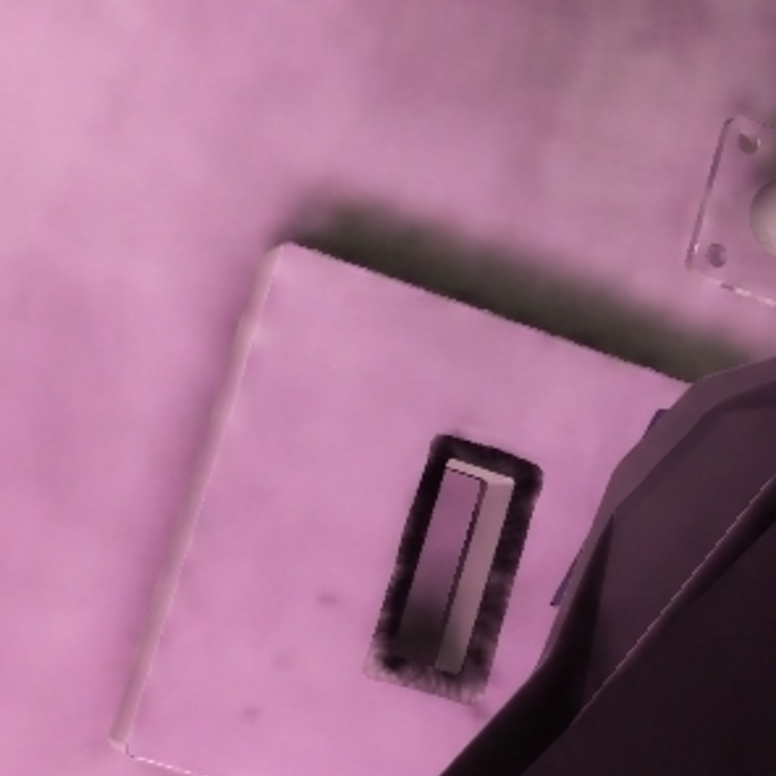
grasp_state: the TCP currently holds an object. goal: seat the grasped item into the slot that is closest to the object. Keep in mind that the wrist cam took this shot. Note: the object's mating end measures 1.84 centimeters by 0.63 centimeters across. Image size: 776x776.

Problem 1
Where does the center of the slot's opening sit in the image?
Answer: (455, 565)
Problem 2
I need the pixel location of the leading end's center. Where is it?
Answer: (635, 525)
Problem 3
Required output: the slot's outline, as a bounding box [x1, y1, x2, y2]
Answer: [390, 455, 519, 677]
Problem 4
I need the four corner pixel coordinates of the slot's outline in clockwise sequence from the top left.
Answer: (448, 455), (519, 479), (462, 677), (390, 654)
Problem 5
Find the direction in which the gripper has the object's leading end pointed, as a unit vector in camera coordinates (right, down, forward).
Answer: [-0.27, 0.07, 0.96]
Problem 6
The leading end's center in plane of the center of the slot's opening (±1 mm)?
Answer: No
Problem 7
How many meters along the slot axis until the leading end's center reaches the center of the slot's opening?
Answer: 0.033 m
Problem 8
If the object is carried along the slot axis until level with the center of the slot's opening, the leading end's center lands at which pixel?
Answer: (500, 523)
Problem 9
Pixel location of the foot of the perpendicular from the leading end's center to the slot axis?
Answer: (584, 574)
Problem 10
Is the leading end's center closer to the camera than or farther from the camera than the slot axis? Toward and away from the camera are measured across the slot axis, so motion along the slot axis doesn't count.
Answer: Farther
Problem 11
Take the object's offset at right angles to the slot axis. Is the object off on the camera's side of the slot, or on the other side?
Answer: the other side
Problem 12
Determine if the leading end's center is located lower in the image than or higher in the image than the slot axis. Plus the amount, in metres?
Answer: 0.004 m higher
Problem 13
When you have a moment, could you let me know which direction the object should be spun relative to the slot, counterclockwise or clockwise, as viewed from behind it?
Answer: Counterclockwise
